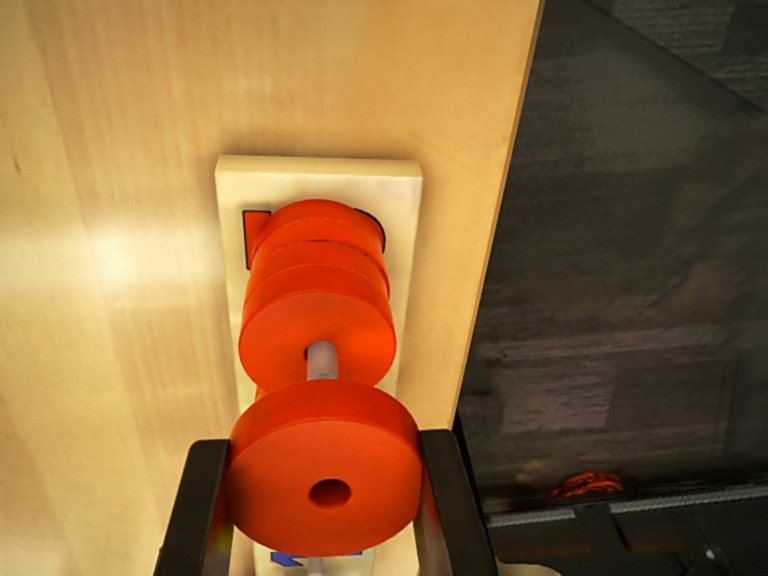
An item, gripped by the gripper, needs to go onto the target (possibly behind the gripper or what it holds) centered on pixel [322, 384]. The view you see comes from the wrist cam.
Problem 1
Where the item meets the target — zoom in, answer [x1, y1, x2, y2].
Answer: [150, 250, 470, 570]
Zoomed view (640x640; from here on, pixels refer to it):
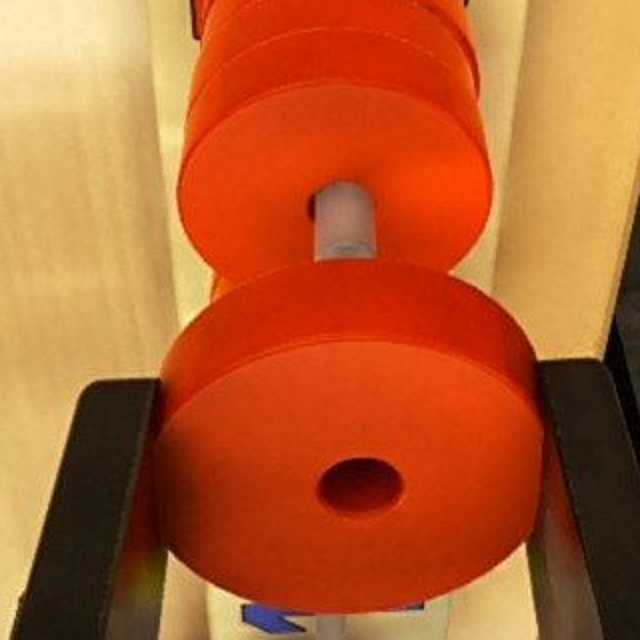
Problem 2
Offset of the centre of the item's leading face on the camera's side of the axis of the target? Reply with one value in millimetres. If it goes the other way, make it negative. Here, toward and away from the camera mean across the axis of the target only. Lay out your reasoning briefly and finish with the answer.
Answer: Leading end at (351, 402), target at (345, 268)
Gap along the axis ≈ 19.7 mm
Pushed straight on, it lands at (348, 255)
Its miss has a component of 13.2 px toward the camera
Scale that way ≈ 6.41 px/mm
Offset = 13.2 / 6.41 = 2.1 mm
Answer: 2.1
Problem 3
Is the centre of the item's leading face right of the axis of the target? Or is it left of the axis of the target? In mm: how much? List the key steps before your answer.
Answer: Leading end at (351, 402), target at (345, 268)
Gap along the axis ≈ 19.7 mm
Pushed straight on, it lands at (348, 255)
Its miss has a component of 2.7 px right
Scale that way ≈ 9.14 px/mm
Offset = 2.7 / 9.14 = 0.3 mm
Answer: 0.3 mm right
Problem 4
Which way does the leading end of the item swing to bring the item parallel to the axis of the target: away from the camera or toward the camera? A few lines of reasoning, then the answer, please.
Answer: If it were straight, the item would be seen about 52° from end-on
It's seen about 47° from end-on
Its tail end leans 52 - 47 = 5° toward the camera, so its leading end points away from the camera
Answer: Toward
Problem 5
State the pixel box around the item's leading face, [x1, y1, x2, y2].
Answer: [155, 254, 541, 528]
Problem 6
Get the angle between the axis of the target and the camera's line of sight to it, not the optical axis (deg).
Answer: 46
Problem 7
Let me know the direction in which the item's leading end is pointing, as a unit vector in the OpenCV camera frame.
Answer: [-0.09, -0.52, 0.85]
